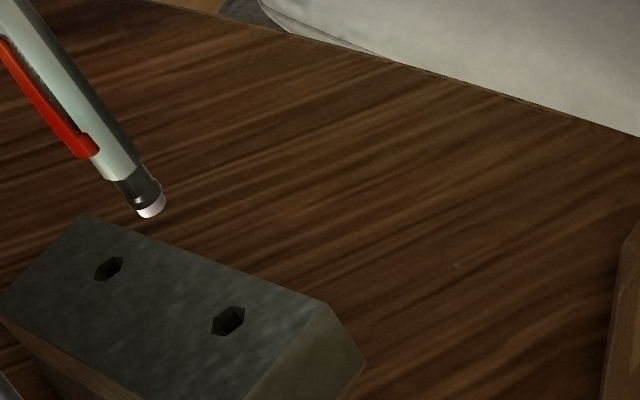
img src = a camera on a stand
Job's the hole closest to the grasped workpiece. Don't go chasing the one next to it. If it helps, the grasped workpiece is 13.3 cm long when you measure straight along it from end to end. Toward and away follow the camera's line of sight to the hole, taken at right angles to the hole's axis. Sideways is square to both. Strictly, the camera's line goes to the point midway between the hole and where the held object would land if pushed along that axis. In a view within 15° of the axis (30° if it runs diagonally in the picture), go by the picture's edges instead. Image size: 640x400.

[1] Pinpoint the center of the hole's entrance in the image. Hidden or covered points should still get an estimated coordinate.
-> x=228, y=320
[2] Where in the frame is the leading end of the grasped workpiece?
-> x=154, y=208
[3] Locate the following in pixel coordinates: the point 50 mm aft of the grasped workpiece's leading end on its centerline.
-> x=12, y=17
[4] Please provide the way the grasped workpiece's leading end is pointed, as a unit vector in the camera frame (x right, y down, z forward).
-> [0.44, 0.70, 0.56]
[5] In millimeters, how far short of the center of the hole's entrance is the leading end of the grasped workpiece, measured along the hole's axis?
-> 36 mm
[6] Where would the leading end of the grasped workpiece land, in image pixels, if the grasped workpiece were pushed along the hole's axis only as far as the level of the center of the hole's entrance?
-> x=239, y=319
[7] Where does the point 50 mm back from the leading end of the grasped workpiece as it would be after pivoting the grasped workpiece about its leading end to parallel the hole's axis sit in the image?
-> x=9, y=18
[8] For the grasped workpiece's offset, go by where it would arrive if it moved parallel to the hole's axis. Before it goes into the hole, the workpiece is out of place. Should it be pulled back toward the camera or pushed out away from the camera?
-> Pushed out
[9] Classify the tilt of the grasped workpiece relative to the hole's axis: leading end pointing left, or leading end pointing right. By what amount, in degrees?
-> left, 1 degree
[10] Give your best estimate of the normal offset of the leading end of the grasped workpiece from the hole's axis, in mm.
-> 3 mm
